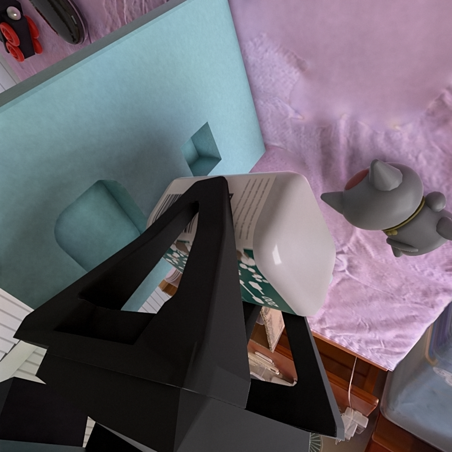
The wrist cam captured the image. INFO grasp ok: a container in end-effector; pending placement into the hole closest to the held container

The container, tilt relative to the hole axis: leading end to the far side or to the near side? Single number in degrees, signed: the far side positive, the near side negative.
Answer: 5
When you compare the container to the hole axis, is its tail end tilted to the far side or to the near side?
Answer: near side
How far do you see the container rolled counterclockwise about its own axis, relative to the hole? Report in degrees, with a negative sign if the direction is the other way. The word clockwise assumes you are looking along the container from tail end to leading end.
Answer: 9
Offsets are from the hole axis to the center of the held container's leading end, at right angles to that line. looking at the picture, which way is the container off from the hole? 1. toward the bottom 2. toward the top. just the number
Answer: 2
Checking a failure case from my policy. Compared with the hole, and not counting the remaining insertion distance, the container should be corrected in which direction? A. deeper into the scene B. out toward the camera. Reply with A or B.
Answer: B
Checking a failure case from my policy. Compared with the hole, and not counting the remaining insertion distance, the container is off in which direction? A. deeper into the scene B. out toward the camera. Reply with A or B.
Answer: A
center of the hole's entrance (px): (117, 241)
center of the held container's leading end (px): (197, 237)
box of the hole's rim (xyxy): [53, 180, 162, 296]
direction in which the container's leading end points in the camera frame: [-0.79, -0.06, 0.62]
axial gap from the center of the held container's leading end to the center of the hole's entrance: 3.32 cm
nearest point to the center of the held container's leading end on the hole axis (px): (159, 259)
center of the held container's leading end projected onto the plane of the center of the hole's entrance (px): (156, 224)
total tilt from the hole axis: 9°
